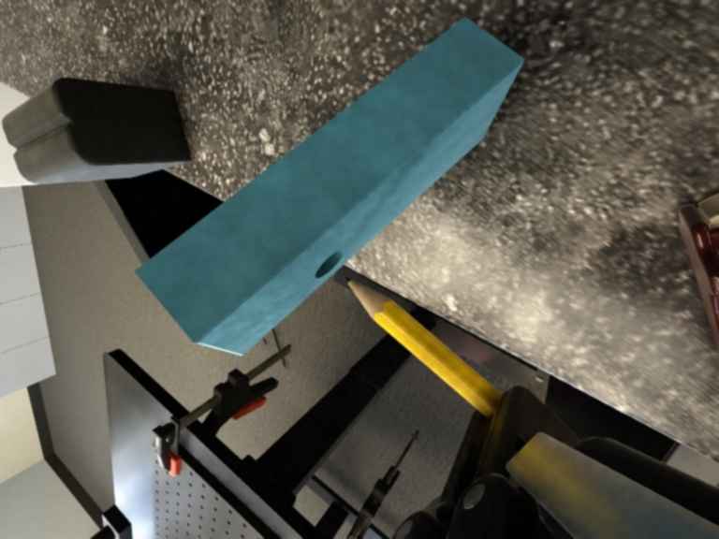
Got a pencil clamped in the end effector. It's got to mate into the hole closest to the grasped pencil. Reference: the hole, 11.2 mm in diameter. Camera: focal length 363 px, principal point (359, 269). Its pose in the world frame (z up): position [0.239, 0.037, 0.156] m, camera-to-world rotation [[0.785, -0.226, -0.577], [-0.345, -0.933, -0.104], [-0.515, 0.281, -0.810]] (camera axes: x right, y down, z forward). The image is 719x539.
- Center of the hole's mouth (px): (330, 264)
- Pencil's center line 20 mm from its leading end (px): (397, 322)
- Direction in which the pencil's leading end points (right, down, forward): [-0.76, -0.65, 0.08]
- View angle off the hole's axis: 74°
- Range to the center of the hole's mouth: 10.2 cm
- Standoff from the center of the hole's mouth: 5 mm
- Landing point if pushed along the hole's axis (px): (332, 265)
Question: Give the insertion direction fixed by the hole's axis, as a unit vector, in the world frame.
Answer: [-0.51, 0.86, 0.00]
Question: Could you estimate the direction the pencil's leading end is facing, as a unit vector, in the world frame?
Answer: [-0.49, 0.86, 0.15]
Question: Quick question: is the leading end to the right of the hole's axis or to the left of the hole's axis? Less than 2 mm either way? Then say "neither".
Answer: neither
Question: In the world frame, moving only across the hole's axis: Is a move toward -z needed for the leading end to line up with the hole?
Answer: No
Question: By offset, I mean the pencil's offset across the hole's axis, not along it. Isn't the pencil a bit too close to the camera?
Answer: No
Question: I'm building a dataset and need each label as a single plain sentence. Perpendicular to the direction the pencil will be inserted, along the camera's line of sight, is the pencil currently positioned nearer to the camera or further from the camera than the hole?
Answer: It is positioned further from the camera.
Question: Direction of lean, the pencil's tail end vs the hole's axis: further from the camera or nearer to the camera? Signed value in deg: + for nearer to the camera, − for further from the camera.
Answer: -7
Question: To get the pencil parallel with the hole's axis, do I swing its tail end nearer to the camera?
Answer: Yes
